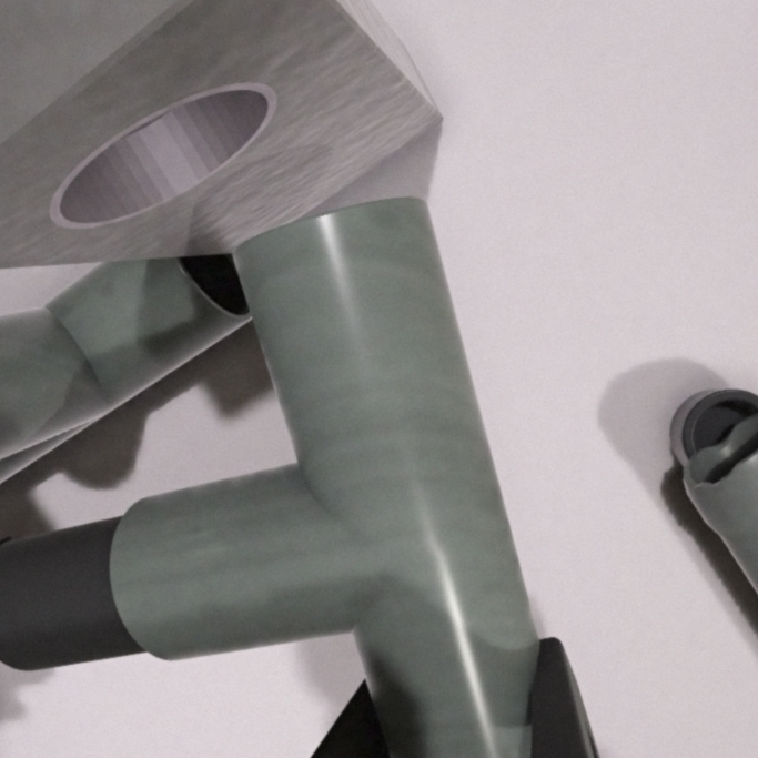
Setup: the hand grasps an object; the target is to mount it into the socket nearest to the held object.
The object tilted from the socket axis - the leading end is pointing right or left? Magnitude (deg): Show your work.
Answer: Leading end at (329, 227)
50 mm back along its center line: (414, 523)
If it were straight, that would be at (484, 493)
The difference has a component of 75.9 px left
At about 5.83 px/mm, that's 75.9 / 5.83 = 13.0 mm
Its tail end leans asin(13.0 / 50) = 15° that way, so its leading end points right
So: Right, 15 deg

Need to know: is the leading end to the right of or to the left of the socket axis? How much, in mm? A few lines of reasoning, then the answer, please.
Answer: Leading end at (329, 227), socket at (168, 160)
Gap along the axis ≈ 17.2 mm
Pushed straight in, it lands at (269, 124)
Its miss has a component of 106.0 px right
Scale that way ≈ 6.84 px/mm
Offset = 106.0 / 6.84 = 15.5 mm
So: Right, 15.5 mm

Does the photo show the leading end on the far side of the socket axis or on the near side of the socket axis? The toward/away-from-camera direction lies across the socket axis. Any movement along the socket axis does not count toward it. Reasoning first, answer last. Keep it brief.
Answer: Leading end at (329, 227), socket at (168, 160)
Gap along the axis ≈ 17.2 mm
Pushed straight in, it lands at (269, 124)
Its miss has a component of 21.0 px to the far side
Scale that way ≈ 2.13 px/mm
Offset = 21.0 / 2.13 = 9.9 mm
So: Far side

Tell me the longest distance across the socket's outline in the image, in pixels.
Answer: 234 px

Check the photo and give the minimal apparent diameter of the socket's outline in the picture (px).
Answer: 77 px

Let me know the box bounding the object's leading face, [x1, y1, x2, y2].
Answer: [231, 195, 426, 255]

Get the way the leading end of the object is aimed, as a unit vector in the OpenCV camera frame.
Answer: [-0.26, -0.94, -0.22]

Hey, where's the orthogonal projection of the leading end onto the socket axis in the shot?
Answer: (236, 271)

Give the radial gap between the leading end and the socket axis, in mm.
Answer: 18.4 mm
